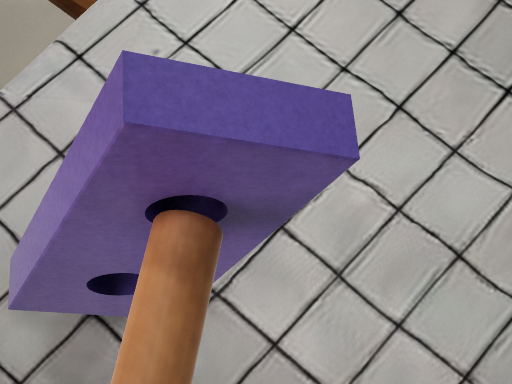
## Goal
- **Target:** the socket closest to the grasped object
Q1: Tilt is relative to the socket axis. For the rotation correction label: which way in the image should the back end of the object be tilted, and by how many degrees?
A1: Right, 14.2°
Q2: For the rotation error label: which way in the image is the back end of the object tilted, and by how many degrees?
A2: Left, 14.2°
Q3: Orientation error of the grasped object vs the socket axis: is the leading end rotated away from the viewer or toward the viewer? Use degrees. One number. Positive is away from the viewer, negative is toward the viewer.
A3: 4.2
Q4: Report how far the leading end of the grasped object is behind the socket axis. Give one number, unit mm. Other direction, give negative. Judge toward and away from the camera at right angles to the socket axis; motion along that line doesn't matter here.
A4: 0
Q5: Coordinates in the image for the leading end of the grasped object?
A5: (188, 226)
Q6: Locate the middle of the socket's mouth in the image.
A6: (186, 212)
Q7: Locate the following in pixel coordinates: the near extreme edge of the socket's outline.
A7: (185, 195)
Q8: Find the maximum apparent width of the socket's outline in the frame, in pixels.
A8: 83
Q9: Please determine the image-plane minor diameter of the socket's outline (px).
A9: 33
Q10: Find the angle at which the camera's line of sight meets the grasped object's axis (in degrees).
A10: 63.8
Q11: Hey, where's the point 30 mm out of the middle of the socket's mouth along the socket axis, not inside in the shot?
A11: (190, 295)
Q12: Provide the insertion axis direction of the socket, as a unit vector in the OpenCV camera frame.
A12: [-0.07, -0.90, 0.42]
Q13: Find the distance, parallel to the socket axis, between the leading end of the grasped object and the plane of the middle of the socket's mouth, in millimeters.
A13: 5 mm
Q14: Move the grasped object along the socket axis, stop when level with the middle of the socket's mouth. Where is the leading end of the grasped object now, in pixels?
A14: (188, 212)
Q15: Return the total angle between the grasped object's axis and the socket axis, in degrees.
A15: 14.8
